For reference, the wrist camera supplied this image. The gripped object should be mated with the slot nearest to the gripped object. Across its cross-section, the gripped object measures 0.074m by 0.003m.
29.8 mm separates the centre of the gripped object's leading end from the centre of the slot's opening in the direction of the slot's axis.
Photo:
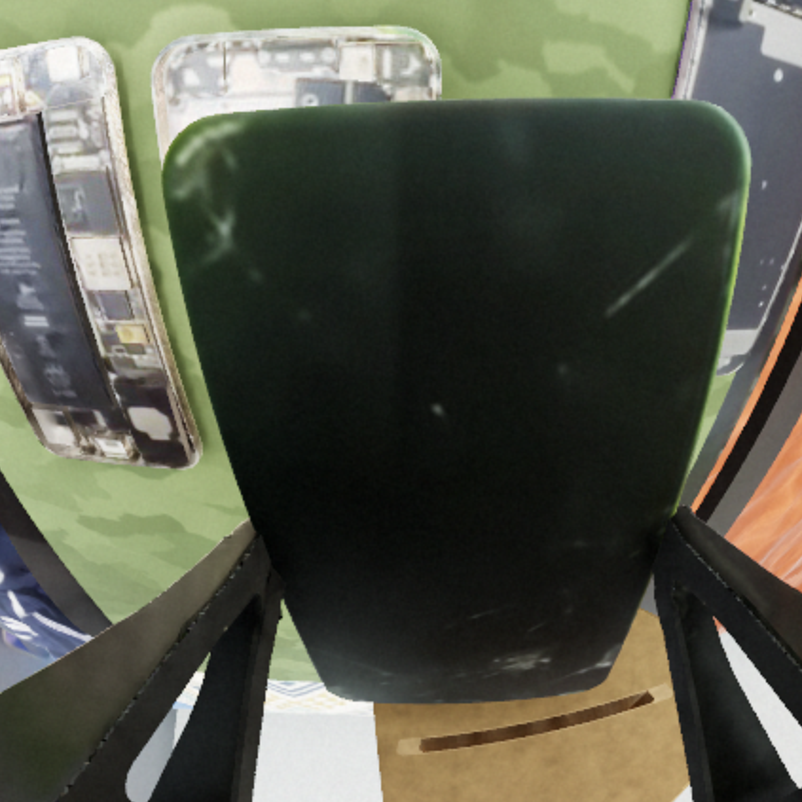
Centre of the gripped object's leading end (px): (467,699)
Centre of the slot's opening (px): (540,726)
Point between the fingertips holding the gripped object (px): (466,546)
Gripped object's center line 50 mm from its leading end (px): (467,618)
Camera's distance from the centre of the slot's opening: 19.8 cm
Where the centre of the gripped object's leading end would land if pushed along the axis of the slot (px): (465,721)
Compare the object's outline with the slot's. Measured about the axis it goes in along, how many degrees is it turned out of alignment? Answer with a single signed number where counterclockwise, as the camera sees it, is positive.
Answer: -7 degrees
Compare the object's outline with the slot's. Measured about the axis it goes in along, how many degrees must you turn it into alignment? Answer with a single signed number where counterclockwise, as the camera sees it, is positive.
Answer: +7 degrees
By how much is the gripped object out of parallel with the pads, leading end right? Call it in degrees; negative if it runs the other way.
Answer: 0
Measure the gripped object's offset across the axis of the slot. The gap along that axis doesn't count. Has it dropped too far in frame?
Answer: No
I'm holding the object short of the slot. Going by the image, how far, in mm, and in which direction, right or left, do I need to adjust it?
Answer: 23.2 mm, right
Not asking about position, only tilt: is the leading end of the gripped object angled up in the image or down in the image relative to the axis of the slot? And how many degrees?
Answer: Down, 7 deg
